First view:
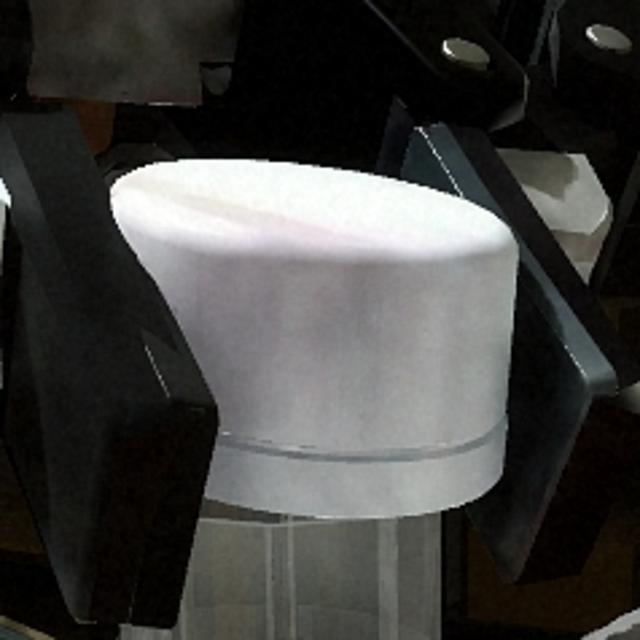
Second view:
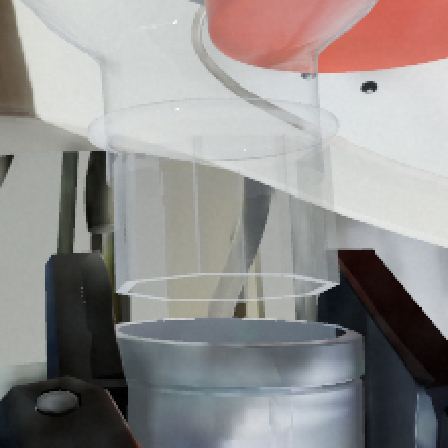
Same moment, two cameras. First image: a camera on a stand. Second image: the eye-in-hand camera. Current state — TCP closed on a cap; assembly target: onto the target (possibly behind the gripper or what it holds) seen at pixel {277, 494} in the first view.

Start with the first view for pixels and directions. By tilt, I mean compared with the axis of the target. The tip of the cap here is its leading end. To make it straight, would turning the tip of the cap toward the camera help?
Yes
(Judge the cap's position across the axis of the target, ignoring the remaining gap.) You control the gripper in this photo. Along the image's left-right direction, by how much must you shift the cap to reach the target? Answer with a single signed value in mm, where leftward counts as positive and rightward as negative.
+2 mm
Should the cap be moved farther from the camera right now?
Yes
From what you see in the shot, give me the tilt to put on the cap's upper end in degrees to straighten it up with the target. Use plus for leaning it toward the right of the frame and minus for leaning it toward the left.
-5°
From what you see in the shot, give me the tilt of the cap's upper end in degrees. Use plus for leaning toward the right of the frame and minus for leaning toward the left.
5°
